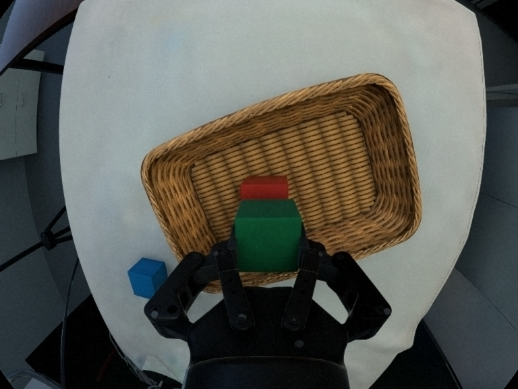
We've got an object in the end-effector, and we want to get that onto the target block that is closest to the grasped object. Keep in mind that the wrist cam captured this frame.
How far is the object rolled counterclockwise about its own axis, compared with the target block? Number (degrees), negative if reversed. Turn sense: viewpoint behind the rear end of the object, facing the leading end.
-1
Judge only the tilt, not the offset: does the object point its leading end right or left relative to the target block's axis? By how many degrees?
Left, 3 degrees
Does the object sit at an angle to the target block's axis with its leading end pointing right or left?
Left
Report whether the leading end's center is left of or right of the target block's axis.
Right
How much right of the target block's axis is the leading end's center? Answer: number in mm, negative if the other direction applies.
6
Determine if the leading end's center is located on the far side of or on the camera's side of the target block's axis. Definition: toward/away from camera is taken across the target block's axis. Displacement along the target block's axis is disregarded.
Far side
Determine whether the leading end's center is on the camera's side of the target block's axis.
No
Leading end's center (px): (267, 222)
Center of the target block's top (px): (264, 207)
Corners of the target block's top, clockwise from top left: (239, 184), (288, 183), (288, 229), (242, 229)
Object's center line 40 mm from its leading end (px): (268, 241)
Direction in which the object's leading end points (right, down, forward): [0.04, -0.26, 0.97]
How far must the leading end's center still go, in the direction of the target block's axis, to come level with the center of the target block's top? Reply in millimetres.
Unclear from this far: roughly 7 to 30 mm. A closer look would settle it.
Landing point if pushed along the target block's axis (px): (268, 217)
